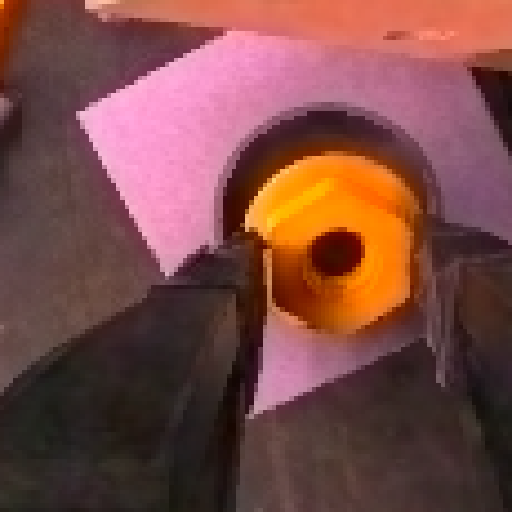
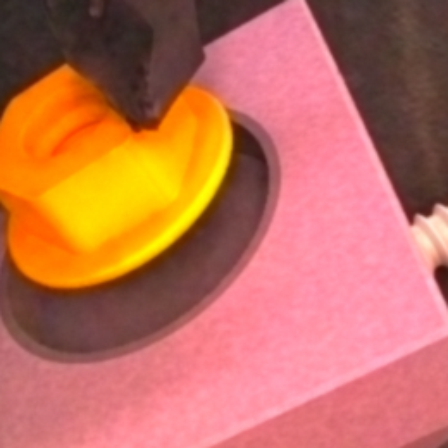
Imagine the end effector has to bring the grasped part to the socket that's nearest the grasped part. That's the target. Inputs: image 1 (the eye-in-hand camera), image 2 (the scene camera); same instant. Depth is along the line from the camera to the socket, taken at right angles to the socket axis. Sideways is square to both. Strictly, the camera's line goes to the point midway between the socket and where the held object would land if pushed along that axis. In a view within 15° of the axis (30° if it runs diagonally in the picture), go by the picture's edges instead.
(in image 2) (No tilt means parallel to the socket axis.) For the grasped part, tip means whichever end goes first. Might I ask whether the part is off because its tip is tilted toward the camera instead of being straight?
Yes

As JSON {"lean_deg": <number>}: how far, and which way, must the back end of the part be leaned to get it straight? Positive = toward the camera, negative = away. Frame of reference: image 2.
{"lean_deg": 2}

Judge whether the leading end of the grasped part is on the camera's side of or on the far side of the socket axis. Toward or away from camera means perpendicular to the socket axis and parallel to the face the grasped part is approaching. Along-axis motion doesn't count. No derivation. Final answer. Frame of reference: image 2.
Far side

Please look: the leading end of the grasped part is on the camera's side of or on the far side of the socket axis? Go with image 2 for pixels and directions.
Far side
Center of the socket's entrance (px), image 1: (328, 218)
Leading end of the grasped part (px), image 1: (335, 244)
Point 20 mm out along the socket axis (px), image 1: (332, 248)
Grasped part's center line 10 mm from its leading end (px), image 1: (338, 260)
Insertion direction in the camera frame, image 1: [0.01, -0.18, 0.98]
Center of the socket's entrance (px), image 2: (132, 226)
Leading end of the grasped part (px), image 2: (121, 188)
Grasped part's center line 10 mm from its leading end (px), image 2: (77, 134)
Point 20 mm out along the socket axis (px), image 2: (43, 117)
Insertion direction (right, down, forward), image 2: [0.41, 0.51, 0.76]
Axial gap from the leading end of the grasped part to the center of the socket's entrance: 3.2 mm
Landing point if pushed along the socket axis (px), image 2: (133, 203)
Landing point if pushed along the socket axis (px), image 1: (334, 239)
